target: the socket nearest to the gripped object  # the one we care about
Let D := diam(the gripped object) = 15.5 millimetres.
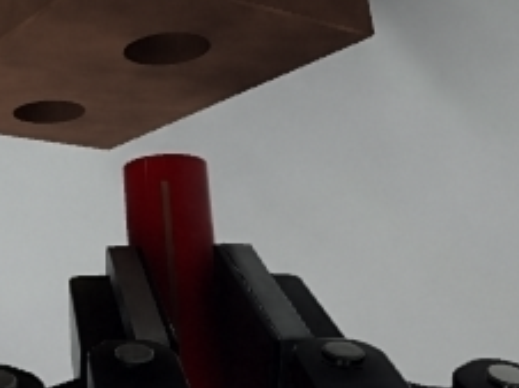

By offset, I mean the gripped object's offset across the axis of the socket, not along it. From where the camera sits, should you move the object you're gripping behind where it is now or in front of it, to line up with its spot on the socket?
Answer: In front
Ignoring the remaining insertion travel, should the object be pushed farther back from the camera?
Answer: No.
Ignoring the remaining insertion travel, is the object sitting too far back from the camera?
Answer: Yes.
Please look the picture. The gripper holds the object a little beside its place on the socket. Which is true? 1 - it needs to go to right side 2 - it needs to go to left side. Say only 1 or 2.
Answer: 1
